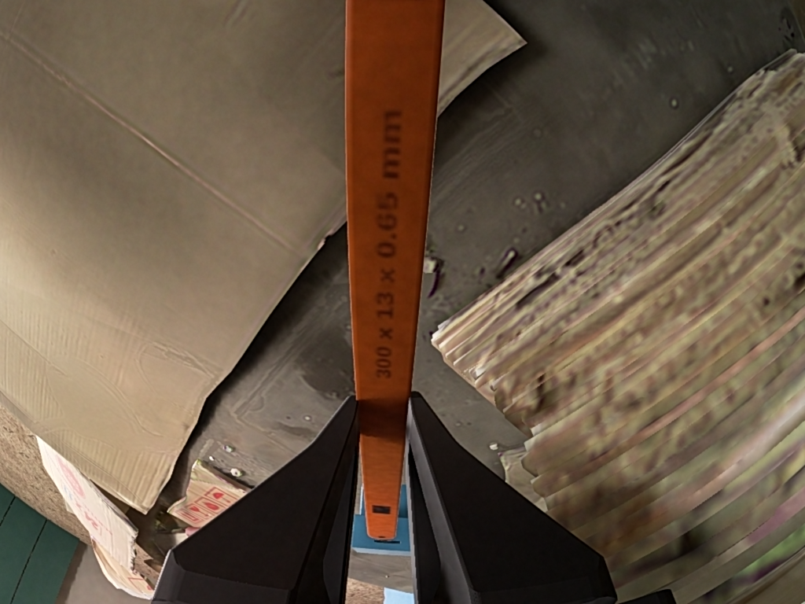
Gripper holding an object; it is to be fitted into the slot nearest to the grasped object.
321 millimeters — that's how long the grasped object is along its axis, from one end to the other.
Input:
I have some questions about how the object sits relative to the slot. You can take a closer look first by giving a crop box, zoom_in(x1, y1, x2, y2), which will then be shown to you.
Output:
zoom_in(310, 480, 410, 580)
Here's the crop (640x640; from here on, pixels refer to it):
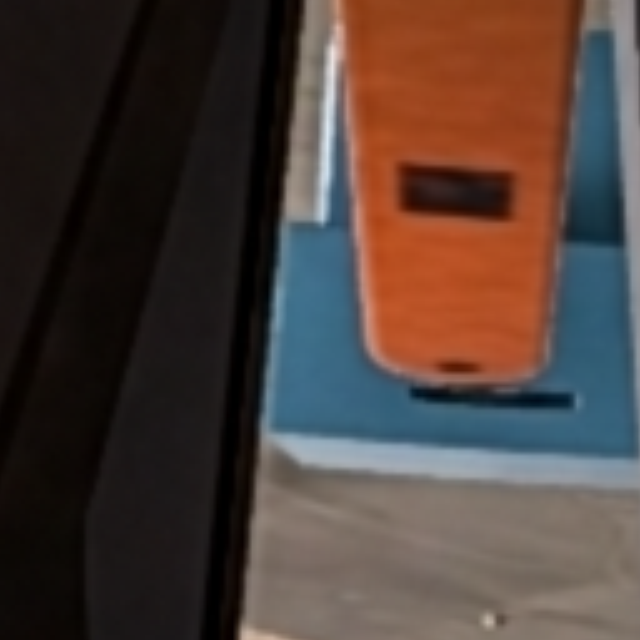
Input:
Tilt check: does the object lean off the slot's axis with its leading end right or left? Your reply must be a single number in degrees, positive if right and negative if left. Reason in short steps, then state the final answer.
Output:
Leading end at [457, 378]
50 mm back along its center line: [458, 182]
If it were straight, that would be at [419, 291]
The difference has a component of 36.5 px right
At about 14.76 px/mm, that's 36.5 / 14.76 = 2.5 mm
Its back end leans asin(2.5 / 50) = 3° that way, so its leading end points left
=> -3
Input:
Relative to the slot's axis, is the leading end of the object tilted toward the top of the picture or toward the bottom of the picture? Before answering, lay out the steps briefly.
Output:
Leading end at [457, 378]
50 mm back along its center line: [458, 182]
If it were straight, that would be at [419, 291]
The difference has a component of 111.0 px toward the top of the picture
At about 13.97 px/mm, that's 111.0 / 13.97 = 7.9 mm
Its back end leans asin(7.9 / 50) = 9° that way, so its leading end points toward the bottom of the picture
=> Down
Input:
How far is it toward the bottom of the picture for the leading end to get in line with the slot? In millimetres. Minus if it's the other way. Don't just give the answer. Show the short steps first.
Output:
Leading end at [457, 378], slot at [494, 398]
Gap along the axis ≈ 18.3 mm
Pushed straight in, it lands at [467, 402]
Its miss has a component of 4.2 px toward the bottom of the picture
Scale that way ≈ 10.26 px/mm
Offset = 4.2 / 10.26 = 0.4 mm
=> -0.4
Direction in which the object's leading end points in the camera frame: [-0.05, 0.77, 0.64]
